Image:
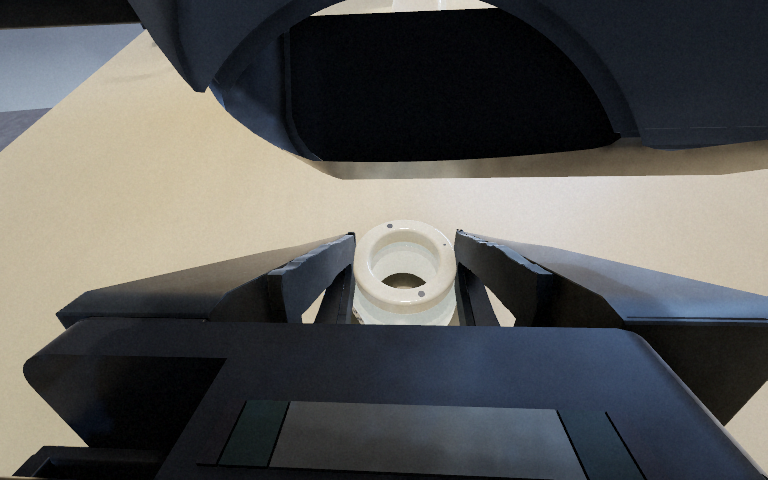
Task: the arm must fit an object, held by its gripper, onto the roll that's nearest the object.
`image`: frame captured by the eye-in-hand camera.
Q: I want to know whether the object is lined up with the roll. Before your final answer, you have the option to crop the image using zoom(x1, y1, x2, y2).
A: zoom(310, 200, 500, 390)
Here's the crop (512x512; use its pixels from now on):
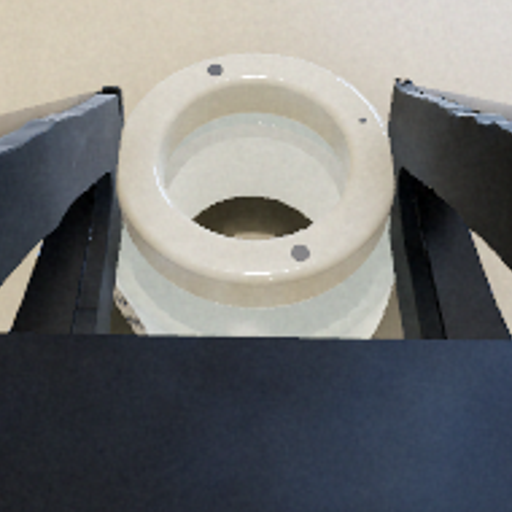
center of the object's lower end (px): [253, 186]
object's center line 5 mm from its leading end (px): [253, 166]
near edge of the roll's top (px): [249, 351]
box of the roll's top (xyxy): [107, 93, 402, 351]
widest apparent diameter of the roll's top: 297 px
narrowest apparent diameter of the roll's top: 257 px
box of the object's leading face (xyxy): [120, 85, 389, 311]
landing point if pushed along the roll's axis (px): [253, 197]
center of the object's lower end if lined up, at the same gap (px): [253, 197]

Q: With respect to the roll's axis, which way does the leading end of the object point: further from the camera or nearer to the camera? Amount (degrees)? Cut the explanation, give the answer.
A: 0°

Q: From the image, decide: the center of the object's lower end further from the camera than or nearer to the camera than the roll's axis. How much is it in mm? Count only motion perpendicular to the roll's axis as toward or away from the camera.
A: further, 1.8 mm

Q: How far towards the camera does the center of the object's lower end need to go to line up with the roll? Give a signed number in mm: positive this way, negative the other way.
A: 1.8
